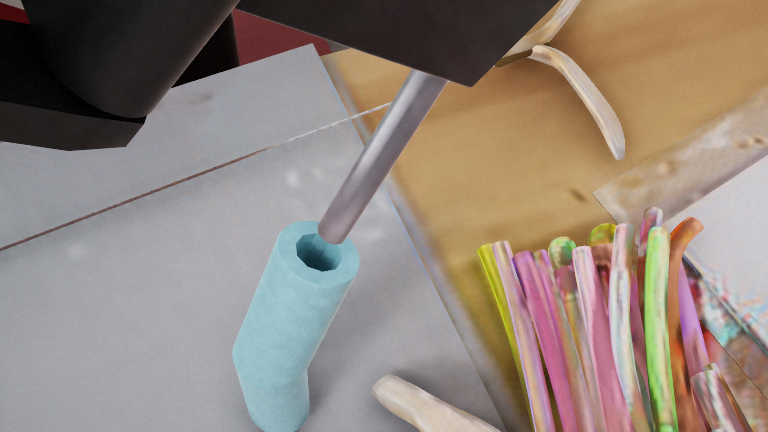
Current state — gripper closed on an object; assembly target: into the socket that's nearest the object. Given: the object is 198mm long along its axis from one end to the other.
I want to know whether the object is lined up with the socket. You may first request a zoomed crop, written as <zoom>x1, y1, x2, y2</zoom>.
<zoom>210, 130, 430, 350</zoom>
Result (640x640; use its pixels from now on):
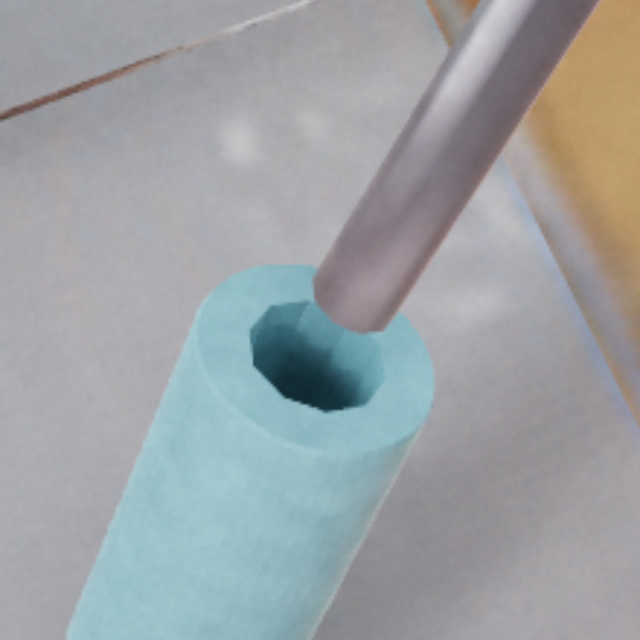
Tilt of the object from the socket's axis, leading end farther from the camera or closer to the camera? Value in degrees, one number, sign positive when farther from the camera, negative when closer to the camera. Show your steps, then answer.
If it were straight, the object would be seen about 47° from end-on
It's seen about 45° from end-on
Its rear end leans 47 - 45 = 2° closer to the camera, so its leading end points farther from the camera
Answer: +2
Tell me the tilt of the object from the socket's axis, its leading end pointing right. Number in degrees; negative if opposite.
-5
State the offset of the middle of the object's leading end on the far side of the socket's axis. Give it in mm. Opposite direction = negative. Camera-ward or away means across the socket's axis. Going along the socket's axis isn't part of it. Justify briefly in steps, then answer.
Leading end at (353, 298), socket at (317, 355)
Gap along the axis ≈ 11.1 mm
Pushed straight in, it lands at (309, 391)
Its miss has a component of 36.2 px closer to the camera
Scale that way ≈ 8.85 px/mm
Offset = 36.2 / 8.85 = 4.1 mm
Answer: -4.1
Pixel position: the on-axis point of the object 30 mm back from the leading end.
(520, 32)
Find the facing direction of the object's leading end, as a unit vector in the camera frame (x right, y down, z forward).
[-0.42, 0.62, 0.67]
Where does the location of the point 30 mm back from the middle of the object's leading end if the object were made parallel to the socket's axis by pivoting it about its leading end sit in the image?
(490, 6)
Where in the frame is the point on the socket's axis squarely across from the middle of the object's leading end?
(360, 262)
